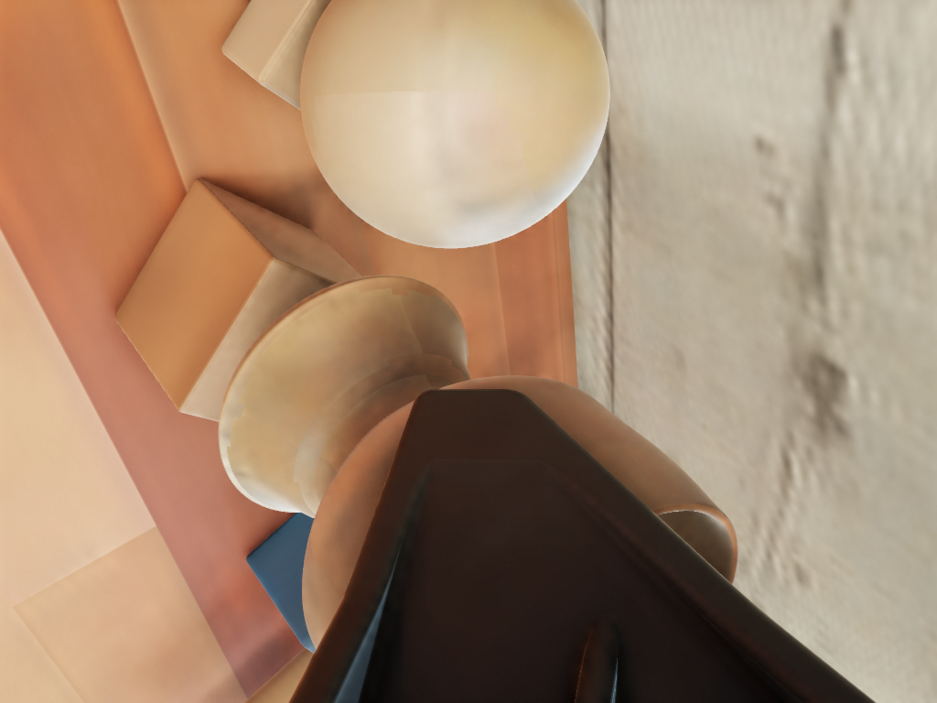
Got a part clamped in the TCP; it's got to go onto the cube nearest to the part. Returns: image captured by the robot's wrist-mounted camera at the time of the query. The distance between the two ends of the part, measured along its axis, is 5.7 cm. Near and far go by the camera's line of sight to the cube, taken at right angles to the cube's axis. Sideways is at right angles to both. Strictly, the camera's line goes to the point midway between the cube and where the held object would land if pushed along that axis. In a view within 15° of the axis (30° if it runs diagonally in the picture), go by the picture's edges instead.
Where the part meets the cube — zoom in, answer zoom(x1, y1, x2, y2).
zoom(60, 100, 520, 560)
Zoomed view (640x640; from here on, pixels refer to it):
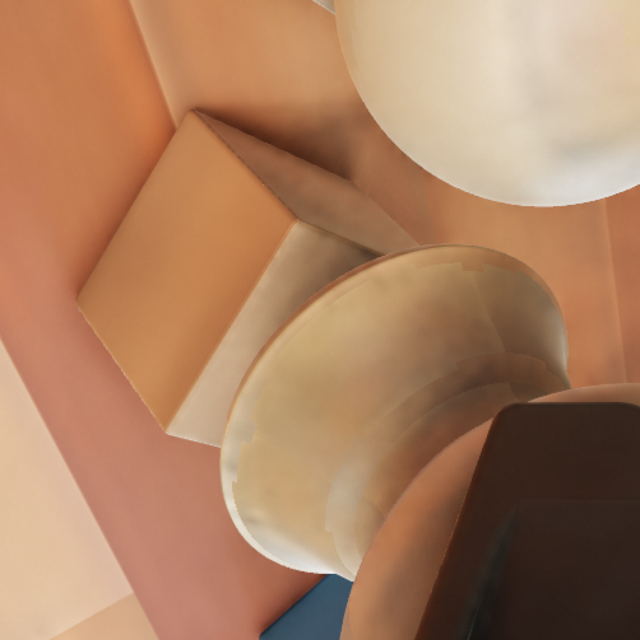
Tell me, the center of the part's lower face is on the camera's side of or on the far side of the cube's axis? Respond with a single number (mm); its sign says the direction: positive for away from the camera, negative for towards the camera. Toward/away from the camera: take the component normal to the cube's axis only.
-5.8
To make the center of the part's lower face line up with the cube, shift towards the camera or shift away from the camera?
away
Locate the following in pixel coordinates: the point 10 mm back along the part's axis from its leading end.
(442, 459)
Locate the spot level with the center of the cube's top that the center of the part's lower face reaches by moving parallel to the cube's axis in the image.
(316, 318)
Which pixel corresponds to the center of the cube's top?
(323, 360)
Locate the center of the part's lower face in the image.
(395, 406)
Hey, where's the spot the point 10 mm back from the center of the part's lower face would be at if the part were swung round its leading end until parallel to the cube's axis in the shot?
(443, 459)
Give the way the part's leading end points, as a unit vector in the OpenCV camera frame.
[-0.56, -0.53, 0.64]
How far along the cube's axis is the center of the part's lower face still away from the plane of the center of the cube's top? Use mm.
18.4 mm
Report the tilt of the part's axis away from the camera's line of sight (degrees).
47
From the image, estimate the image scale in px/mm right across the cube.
8.6
